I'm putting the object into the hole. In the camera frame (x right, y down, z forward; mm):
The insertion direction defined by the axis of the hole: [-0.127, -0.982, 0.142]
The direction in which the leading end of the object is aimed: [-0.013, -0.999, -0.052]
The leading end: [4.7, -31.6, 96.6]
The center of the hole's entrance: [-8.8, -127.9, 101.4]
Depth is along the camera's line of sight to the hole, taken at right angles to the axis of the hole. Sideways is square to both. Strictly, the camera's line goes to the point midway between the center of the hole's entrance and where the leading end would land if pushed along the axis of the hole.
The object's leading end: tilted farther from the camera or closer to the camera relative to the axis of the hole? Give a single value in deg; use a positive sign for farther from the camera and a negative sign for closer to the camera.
-10

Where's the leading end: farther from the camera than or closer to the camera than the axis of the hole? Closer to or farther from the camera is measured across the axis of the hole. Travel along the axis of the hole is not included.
farther

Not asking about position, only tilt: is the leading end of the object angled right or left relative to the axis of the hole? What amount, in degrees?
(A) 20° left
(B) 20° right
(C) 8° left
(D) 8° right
D

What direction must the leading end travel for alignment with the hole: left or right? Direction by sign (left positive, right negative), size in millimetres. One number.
+0.2
